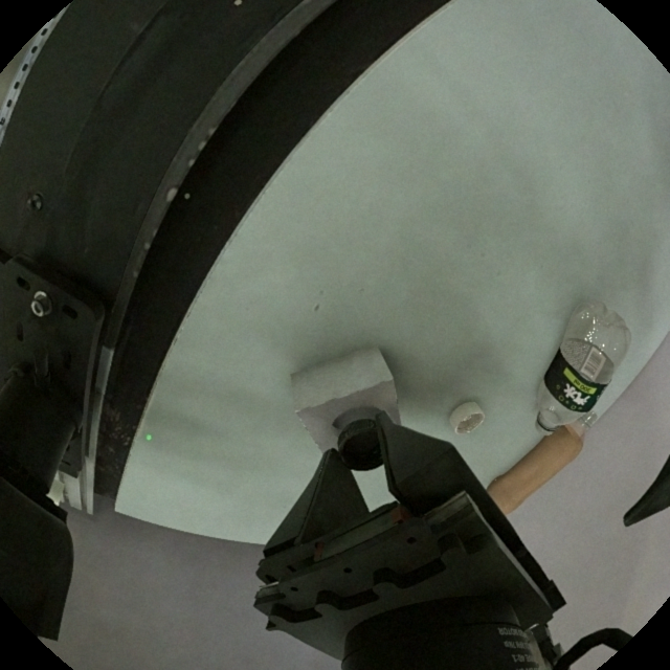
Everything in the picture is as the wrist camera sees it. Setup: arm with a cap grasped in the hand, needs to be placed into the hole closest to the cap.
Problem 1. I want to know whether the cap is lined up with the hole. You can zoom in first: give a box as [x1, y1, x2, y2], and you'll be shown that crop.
[280, 390, 390, 500]
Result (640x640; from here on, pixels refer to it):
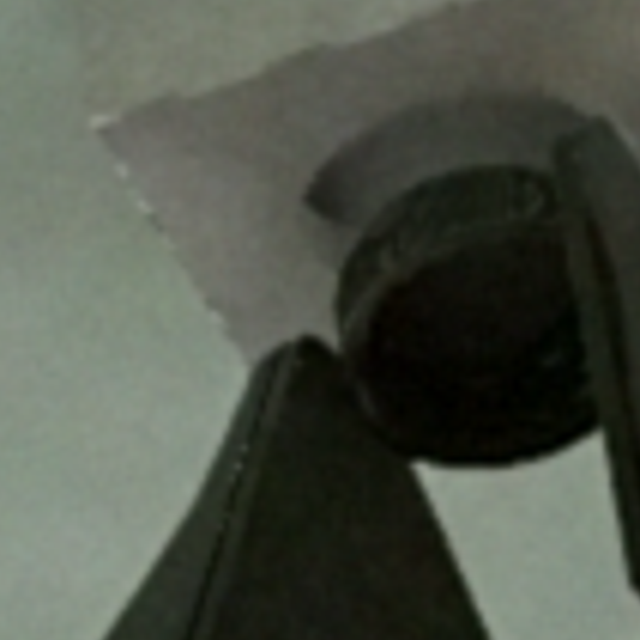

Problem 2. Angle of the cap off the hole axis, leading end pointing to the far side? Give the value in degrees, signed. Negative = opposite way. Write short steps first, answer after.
If it were straight, the cap would be seen about 58° from end-on
It's seen about 39° from end-on
Its back end leans 58 - 39 = 19° to the near side, so its leading end points to the far side
=> 19

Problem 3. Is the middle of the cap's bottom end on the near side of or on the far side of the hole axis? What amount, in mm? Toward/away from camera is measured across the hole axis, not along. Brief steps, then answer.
Leading end at (480, 276), hole at (453, 194)
Gap along the axis ≈ 10.4 mm
Pushed straight in, it lands at (454, 195)
Its miss has a component of 1.2 px to the far side
Scale that way ≈ 5.55 px/mm
Offset = 1.2 / 5.55 = 0.2 mm
=> far side, 0.2 mm

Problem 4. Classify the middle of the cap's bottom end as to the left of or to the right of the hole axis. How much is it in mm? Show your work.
Leading end at (480, 276), hole at (453, 194)
Gap along the axis ≈ 10.4 mm
Pushed straight in, it lands at (454, 195)
Its miss has a component of 0.8 px right
Scale that way ≈ 9.74 px/mm
Offset = 0.8 / 9.74 = 0.1 mm
=> right, 0.1 mm

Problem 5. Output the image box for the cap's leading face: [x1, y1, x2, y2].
[334, 155, 622, 386]

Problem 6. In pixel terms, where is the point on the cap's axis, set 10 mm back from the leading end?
(498, 340)

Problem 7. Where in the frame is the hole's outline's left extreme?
(303, 241)

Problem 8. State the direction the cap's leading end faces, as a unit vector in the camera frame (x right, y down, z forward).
[-0.09, -0.30, 0.95]

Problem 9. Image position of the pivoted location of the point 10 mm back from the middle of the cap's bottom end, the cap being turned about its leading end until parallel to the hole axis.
(506, 359)

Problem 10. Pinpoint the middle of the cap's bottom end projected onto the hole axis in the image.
(479, 276)
